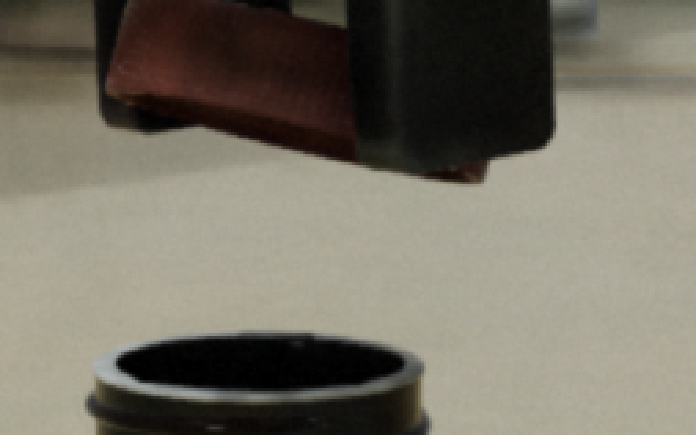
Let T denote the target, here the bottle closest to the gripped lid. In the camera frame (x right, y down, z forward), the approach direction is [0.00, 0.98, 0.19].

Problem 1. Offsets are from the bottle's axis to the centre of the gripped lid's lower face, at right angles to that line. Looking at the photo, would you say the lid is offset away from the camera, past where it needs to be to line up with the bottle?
Yes
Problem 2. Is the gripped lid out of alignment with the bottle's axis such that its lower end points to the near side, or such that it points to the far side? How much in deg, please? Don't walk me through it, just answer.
14 degrees to the near side
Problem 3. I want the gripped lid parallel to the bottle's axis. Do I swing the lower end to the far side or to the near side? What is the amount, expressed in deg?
14 degrees to the far side
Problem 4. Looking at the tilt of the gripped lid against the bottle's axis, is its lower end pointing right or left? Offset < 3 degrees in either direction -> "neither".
Left
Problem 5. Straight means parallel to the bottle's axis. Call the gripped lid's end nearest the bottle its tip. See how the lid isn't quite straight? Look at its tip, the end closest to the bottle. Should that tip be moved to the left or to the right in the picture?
Right
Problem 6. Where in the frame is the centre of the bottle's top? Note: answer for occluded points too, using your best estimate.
(258, 362)
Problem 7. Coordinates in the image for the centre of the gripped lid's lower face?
(293, 137)
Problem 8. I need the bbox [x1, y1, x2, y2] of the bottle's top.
[91, 330, 425, 396]
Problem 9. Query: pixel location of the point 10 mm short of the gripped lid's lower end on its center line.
(316, 44)
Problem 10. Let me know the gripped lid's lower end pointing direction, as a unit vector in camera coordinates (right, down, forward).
[-0.24, 0.97, -0.05]
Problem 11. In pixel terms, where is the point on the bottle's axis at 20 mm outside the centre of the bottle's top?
(258, 174)
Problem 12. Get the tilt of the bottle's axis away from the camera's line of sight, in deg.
79
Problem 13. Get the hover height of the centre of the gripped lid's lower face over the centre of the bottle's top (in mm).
23.0
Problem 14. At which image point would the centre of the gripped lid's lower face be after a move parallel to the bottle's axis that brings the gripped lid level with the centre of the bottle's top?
(293, 352)
